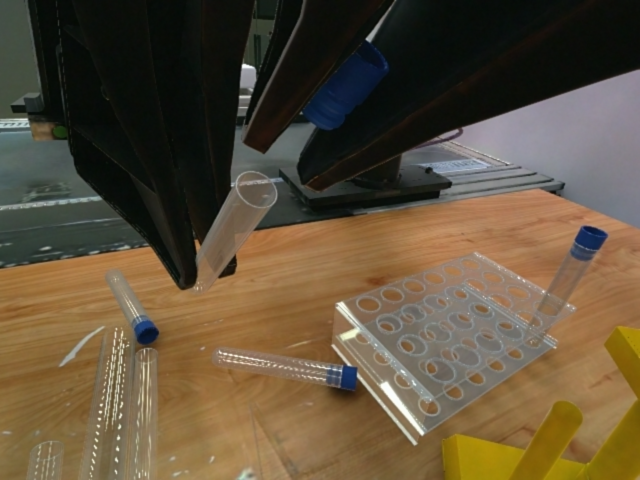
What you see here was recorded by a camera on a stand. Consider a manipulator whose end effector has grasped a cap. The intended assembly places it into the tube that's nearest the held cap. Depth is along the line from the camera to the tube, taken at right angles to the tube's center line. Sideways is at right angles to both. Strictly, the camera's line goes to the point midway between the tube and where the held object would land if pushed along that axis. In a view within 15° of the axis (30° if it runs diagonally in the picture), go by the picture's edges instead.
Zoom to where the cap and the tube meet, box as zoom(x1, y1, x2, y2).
zoom(210, 50, 430, 270)
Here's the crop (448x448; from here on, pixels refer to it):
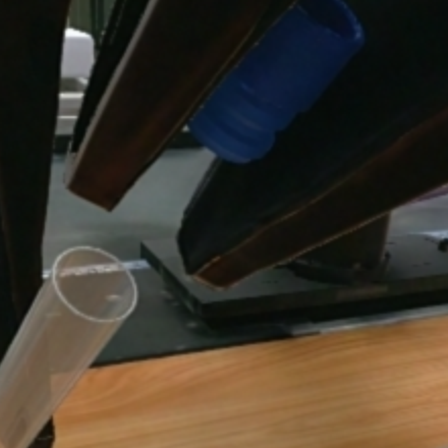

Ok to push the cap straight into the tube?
No. Tilt the cap's rear end 10 degrees toward the camera, pivoting on its leading end. Move the cap 2.1 mm left and 3.0 mm toward the camera. Then guide it straight in.
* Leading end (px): (217, 132)
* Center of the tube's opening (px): (96, 283)
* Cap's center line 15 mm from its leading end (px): (302, 12)
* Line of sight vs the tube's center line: 41 degrees
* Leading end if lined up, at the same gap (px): (192, 134)
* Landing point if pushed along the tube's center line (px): (118, 278)
